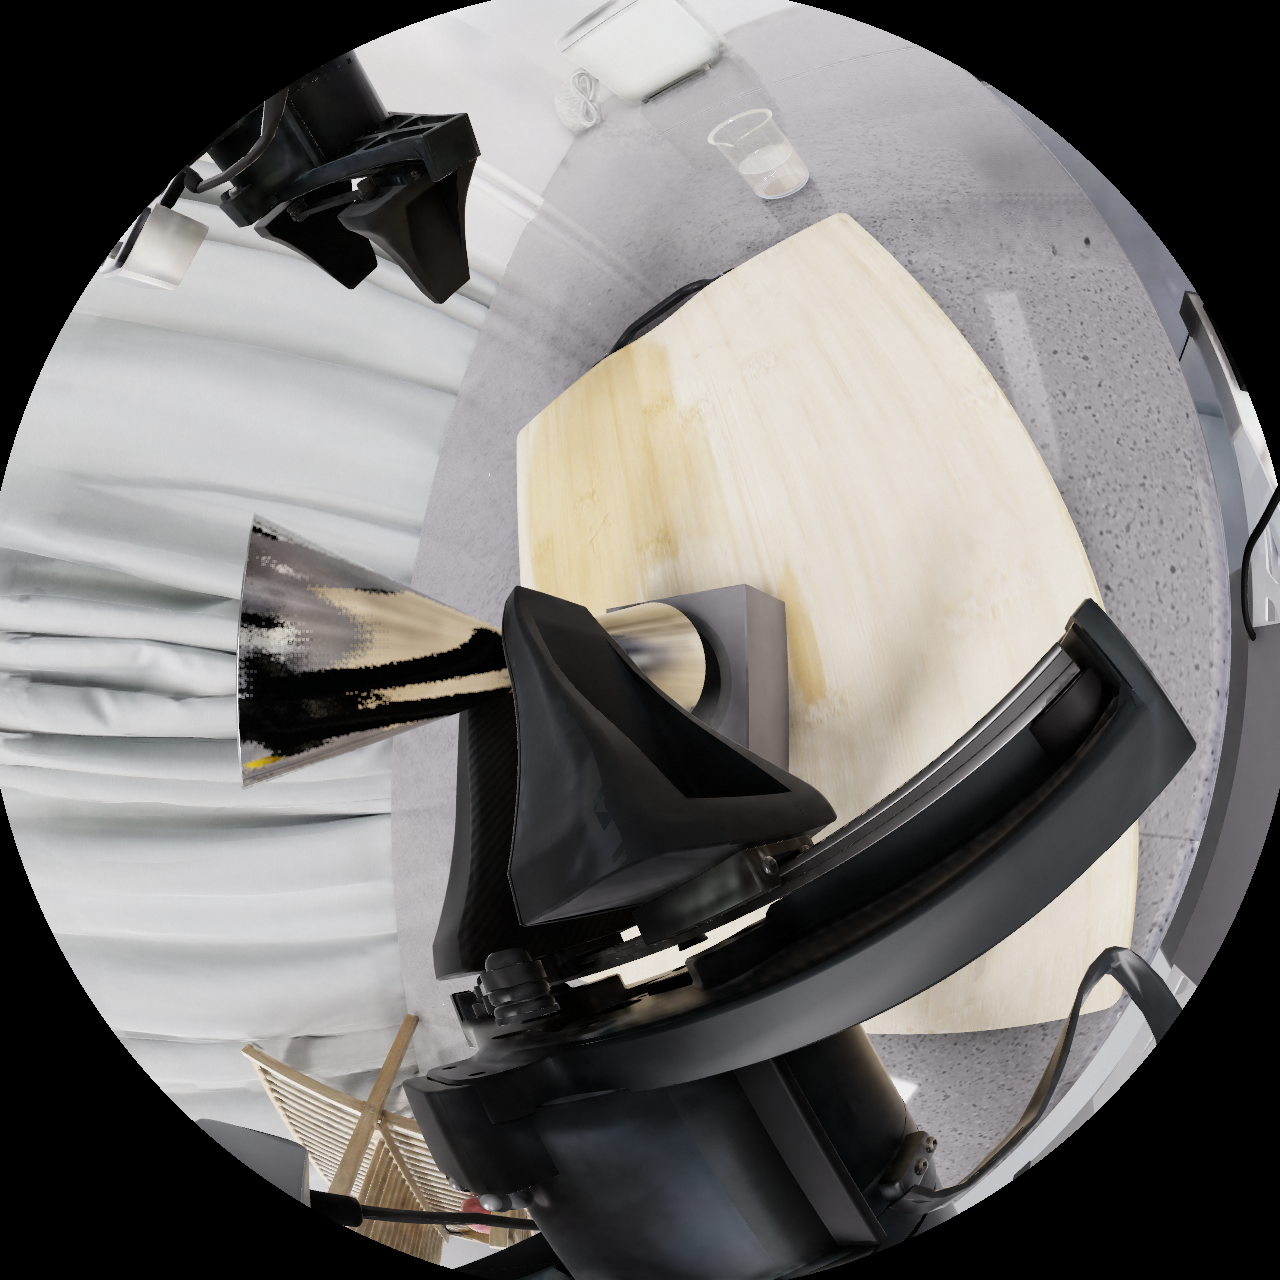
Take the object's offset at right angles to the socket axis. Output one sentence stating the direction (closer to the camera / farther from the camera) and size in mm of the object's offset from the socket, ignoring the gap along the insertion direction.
The object is 2.8 mm closer to the camera.

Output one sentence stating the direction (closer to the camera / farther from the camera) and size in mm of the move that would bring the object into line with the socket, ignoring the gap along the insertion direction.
Move it 2.8 mm farther from the camera.

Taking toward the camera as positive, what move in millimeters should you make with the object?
-2.8 mm

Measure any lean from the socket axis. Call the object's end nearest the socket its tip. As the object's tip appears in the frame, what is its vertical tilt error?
Tip tilted up

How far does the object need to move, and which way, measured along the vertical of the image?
4.7 mm toward the bottom

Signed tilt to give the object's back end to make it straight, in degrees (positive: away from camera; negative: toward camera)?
+1.6°

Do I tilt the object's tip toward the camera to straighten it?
Yes.

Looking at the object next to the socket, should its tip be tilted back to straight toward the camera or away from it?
Its tip should be tilted back toward the camera.
